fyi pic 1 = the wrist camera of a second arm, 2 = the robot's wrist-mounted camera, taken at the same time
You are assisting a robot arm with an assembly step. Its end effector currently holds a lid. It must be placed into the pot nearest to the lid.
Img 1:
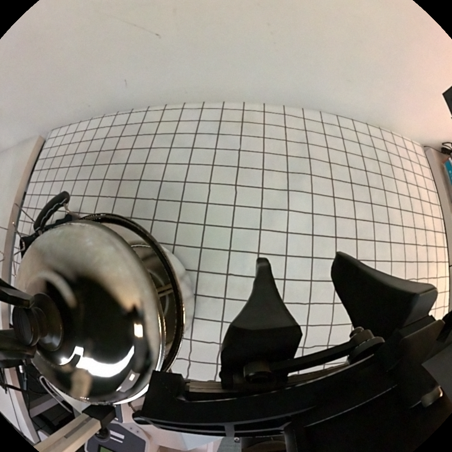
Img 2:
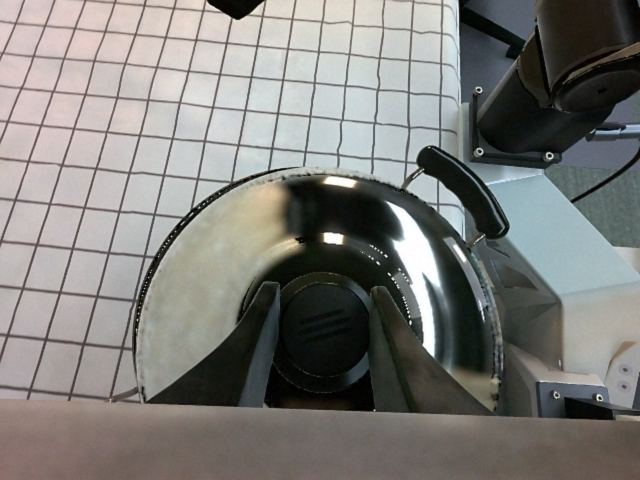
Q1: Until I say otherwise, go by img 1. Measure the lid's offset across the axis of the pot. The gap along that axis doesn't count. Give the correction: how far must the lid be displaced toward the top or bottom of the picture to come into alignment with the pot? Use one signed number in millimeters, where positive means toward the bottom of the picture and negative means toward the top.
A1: -9.5 mm

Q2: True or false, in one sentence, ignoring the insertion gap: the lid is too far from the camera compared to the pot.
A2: True, it is too far from the camera.
